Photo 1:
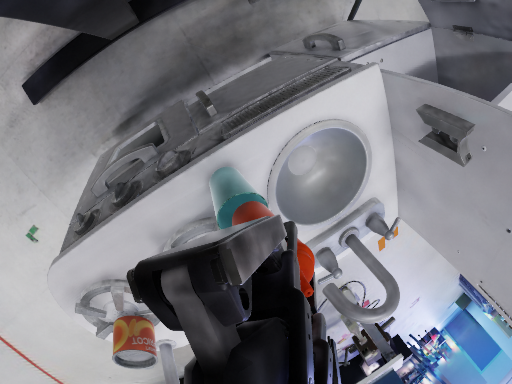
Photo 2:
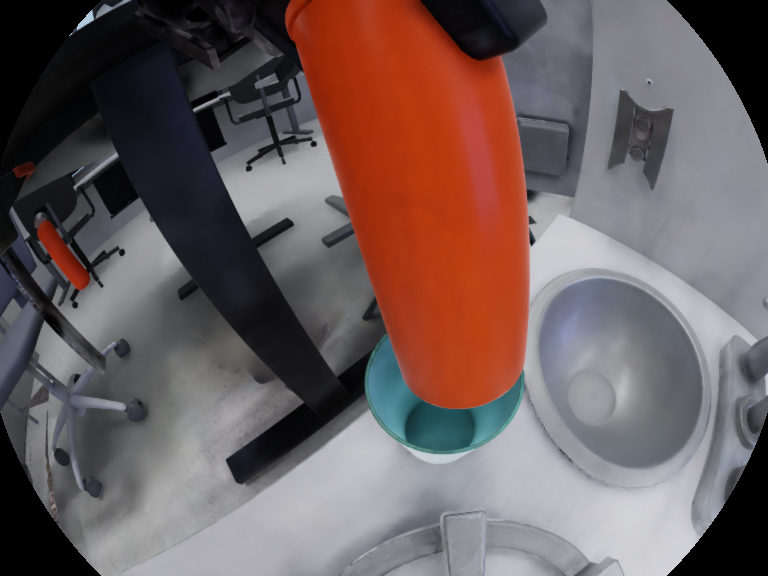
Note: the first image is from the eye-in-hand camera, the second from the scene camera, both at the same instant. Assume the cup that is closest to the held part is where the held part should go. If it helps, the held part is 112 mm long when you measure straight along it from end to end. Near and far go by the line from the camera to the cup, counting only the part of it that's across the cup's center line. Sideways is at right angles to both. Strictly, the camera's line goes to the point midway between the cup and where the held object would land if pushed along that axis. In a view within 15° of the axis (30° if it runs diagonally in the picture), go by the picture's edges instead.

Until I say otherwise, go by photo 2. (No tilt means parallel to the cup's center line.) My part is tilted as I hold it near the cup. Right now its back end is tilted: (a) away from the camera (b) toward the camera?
a
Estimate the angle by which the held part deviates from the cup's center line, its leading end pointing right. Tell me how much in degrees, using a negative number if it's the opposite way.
10
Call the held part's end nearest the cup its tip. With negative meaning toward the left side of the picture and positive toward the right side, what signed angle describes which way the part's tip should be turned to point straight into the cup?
-10°
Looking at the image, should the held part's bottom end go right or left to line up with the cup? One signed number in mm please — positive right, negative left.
-4.4
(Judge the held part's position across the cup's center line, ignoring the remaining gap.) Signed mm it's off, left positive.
-4.4 mm
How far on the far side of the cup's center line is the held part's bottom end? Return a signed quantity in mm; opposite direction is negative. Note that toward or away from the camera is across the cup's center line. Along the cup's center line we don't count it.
2.1
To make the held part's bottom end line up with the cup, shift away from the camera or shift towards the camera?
towards
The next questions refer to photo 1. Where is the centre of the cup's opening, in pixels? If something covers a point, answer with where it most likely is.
(243, 215)
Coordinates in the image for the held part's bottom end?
(251, 219)
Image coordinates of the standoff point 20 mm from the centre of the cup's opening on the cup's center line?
(250, 229)
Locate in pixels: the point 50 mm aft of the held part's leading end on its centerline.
(269, 244)
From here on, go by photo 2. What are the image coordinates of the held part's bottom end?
(462, 357)
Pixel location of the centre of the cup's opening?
(445, 373)
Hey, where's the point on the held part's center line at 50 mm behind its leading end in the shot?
(431, 171)
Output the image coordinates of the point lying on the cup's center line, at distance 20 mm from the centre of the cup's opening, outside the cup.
(447, 336)
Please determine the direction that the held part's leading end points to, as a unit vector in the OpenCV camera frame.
[0.26, 0.82, 0.50]
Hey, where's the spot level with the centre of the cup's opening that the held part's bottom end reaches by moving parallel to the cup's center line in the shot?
(460, 368)
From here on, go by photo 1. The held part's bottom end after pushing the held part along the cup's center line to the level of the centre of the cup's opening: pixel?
(248, 215)
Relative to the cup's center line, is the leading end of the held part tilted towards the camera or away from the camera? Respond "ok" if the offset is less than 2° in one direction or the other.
away
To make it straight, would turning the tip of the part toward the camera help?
Yes
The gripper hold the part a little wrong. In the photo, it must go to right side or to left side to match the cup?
Left side
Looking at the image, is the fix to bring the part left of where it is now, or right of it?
The fix is to bring it left.
